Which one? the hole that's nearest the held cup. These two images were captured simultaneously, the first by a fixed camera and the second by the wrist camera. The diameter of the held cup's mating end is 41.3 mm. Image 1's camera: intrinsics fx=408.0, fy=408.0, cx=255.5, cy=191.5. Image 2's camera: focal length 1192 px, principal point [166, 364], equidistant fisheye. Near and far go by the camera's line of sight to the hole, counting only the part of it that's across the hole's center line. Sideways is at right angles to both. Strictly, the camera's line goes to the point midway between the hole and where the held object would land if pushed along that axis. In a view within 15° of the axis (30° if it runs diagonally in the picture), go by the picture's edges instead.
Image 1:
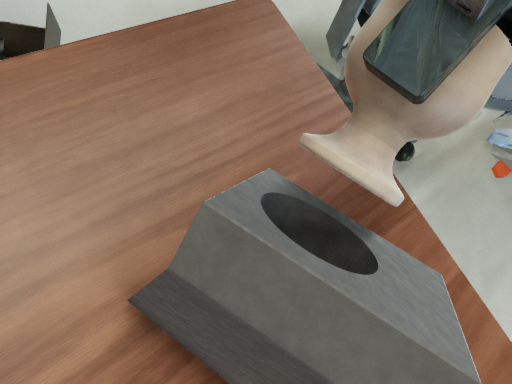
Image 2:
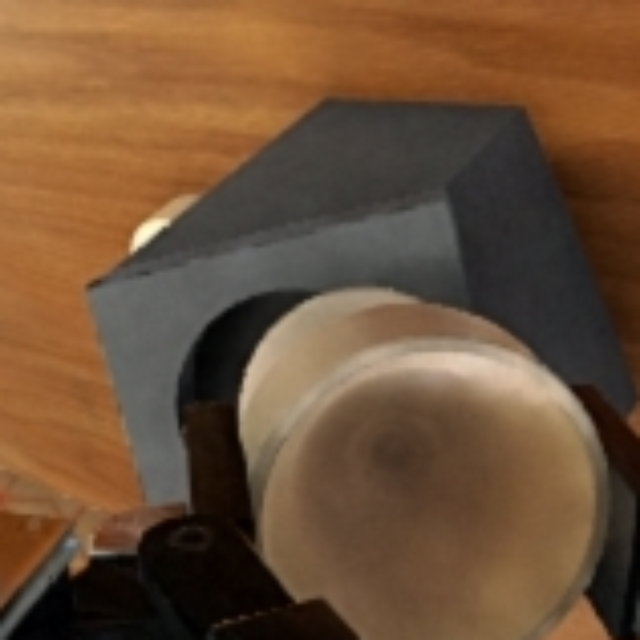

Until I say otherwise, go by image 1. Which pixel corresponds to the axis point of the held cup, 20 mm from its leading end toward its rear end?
[378, 126]
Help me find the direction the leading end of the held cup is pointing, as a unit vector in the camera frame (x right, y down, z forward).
[-0.54, 0.83, 0.14]
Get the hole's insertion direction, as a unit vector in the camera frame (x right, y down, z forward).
[-0.47, 0.83, 0.31]
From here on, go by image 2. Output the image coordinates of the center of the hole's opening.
[295, 408]
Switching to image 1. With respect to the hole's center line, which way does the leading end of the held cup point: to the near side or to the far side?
near side
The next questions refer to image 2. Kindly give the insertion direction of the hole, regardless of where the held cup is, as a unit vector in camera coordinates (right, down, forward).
[0.18, -0.22, 0.96]
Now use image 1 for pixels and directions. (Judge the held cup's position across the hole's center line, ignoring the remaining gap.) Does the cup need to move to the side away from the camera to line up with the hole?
No
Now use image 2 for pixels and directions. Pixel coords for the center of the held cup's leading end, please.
[361, 406]
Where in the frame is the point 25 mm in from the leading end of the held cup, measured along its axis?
[387, 447]
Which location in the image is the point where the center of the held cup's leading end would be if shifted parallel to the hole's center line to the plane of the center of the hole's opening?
[364, 381]
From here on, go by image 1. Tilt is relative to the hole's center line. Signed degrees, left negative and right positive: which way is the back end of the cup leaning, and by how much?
+2°
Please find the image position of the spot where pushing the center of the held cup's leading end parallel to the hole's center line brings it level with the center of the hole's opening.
[319, 216]
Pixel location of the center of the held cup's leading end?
[345, 175]
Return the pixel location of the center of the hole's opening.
[319, 229]
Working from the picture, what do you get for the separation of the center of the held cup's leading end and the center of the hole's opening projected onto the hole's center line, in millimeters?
17.9 mm
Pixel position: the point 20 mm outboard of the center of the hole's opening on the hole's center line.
[351, 179]
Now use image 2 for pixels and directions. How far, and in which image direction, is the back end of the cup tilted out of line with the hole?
10° to the right
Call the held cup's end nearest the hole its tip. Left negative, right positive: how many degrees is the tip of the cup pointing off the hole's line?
-10°
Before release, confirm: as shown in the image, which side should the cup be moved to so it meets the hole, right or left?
Left
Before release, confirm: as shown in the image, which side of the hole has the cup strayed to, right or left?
Right
